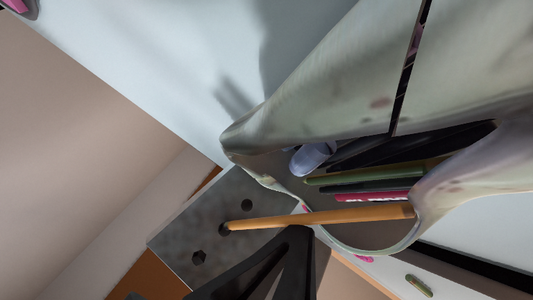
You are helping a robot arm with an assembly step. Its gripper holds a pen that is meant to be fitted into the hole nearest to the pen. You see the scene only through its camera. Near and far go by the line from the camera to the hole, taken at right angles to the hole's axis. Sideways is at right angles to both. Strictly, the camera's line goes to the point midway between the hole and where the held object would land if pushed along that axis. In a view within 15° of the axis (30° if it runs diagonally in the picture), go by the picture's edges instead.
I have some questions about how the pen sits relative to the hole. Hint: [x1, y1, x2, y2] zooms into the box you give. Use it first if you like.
[180, 180, 280, 280]
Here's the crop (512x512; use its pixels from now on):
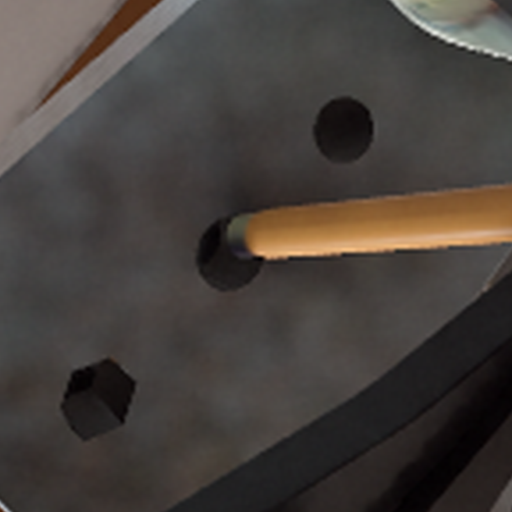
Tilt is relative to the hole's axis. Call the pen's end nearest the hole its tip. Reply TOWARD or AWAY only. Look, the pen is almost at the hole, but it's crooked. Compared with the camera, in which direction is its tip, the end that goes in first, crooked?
TOWARD
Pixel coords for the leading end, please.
(237, 236)
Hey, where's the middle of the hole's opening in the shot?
(231, 252)
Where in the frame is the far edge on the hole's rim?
(263, 263)
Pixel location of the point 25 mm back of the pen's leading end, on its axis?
(345, 226)
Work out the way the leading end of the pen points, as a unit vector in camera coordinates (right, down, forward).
[-0.78, 0.27, 0.56]
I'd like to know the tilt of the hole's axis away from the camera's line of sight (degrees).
20.2
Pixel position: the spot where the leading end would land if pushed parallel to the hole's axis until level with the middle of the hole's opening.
(235, 235)
